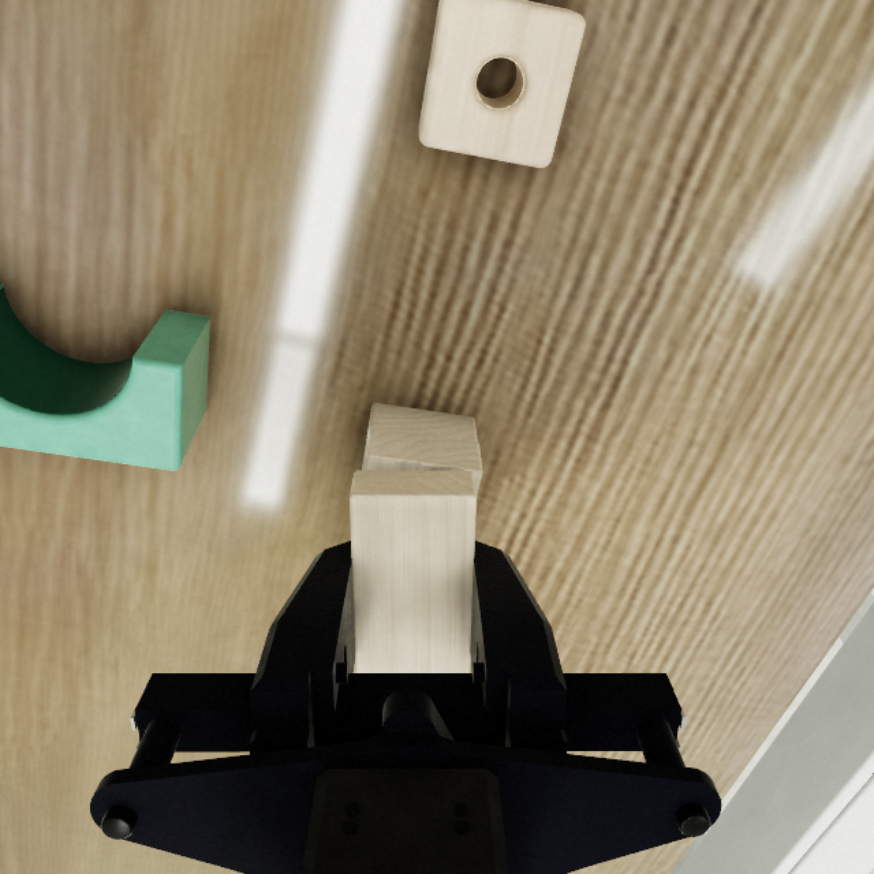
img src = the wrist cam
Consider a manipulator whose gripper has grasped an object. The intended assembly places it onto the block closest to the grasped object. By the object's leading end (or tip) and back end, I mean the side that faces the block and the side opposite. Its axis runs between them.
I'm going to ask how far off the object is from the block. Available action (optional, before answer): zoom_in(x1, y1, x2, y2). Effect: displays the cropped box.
zoom_in(210, 390, 590, 770)
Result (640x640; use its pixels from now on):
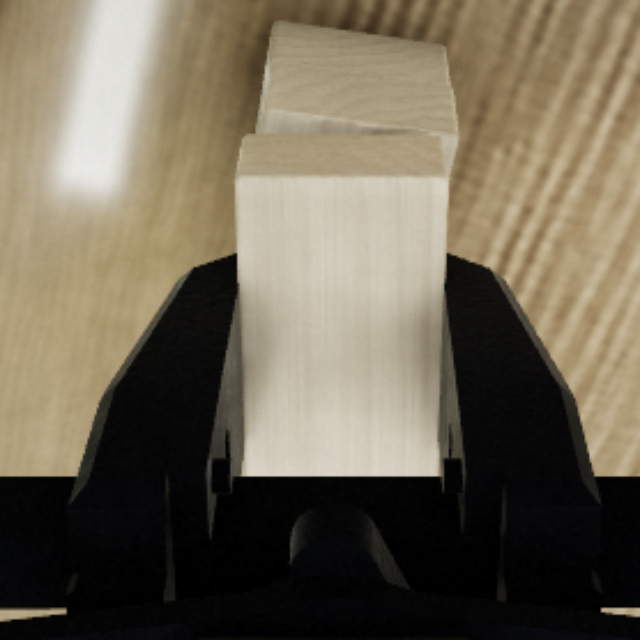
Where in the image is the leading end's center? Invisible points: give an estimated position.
[342, 310]
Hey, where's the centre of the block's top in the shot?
[331, 280]
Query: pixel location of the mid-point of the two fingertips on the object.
[342, 324]
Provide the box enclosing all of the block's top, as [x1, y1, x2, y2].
[216, 109, 463, 425]
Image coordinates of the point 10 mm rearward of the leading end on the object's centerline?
[341, 349]
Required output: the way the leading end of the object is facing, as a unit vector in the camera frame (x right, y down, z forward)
[-0.01, -0.39, 0.92]
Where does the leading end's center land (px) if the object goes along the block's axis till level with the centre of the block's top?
[343, 281]
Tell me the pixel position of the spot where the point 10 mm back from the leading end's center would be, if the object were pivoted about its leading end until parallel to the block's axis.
[342, 359]
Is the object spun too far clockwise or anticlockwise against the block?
anticlockwise
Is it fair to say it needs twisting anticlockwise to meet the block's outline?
No
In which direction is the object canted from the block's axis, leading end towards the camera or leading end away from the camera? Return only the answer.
away
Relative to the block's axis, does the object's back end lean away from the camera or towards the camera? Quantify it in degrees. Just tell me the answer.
towards, 10°
